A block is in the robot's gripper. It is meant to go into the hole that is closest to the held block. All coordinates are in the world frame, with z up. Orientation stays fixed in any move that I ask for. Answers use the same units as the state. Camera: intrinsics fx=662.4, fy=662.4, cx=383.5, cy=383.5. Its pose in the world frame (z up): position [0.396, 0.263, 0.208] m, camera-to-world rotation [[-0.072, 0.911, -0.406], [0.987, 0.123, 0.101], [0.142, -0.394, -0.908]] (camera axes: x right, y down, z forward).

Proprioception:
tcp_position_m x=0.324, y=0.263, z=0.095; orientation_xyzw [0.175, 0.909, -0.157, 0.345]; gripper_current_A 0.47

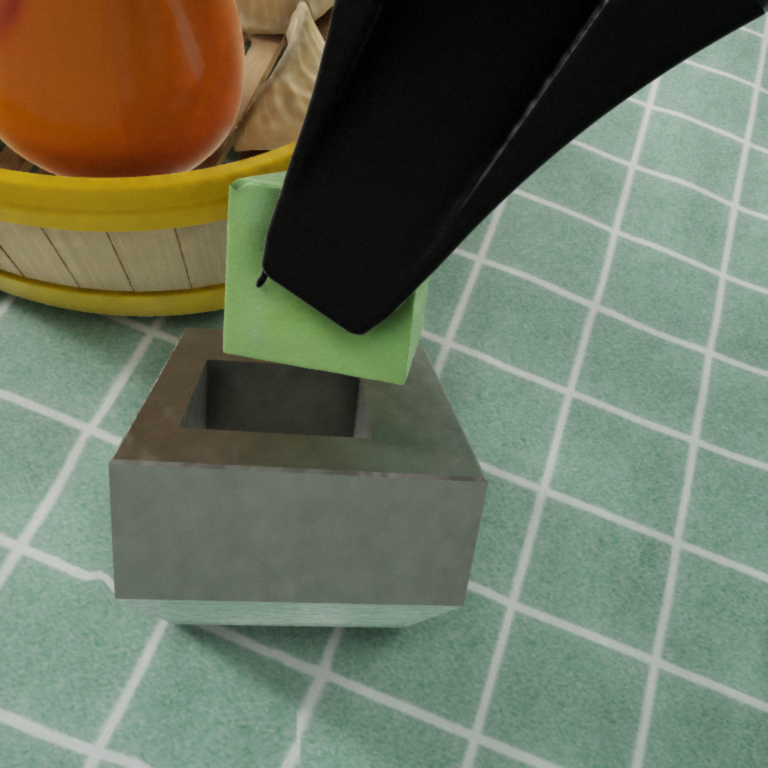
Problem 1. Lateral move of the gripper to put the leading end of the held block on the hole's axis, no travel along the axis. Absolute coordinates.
x=0.320, y=0.253, z=0.091
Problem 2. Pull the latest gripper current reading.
0.47 A
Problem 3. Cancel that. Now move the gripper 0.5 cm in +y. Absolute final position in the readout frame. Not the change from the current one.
x=0.324, y=0.268, z=0.095
